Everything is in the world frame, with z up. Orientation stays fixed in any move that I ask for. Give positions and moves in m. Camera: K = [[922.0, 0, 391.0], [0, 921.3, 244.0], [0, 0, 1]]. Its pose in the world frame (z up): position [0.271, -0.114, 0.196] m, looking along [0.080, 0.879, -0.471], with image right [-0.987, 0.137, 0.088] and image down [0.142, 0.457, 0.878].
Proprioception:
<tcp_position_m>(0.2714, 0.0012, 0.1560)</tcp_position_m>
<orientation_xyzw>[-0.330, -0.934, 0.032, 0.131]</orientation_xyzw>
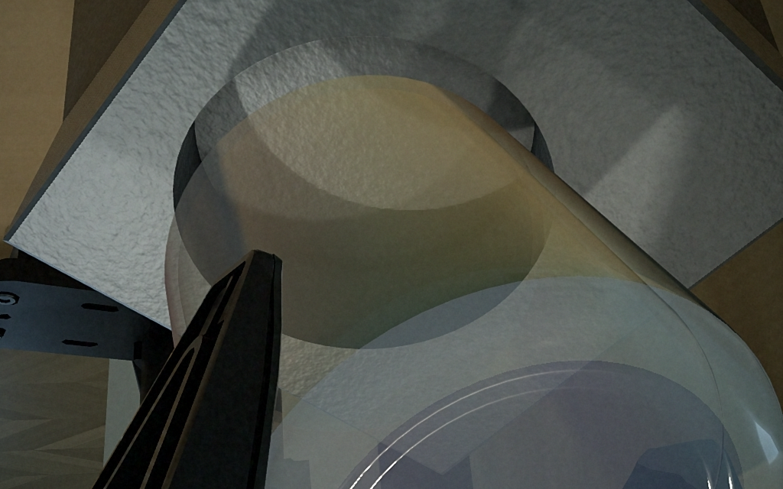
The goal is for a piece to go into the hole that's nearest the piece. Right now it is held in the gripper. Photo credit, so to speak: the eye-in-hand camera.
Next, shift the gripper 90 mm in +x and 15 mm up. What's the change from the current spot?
(0.0900, 0.0000, 0.0150)

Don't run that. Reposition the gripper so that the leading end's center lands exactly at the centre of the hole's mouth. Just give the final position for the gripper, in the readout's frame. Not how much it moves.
(0.2712, 0.0096, 0.1396)
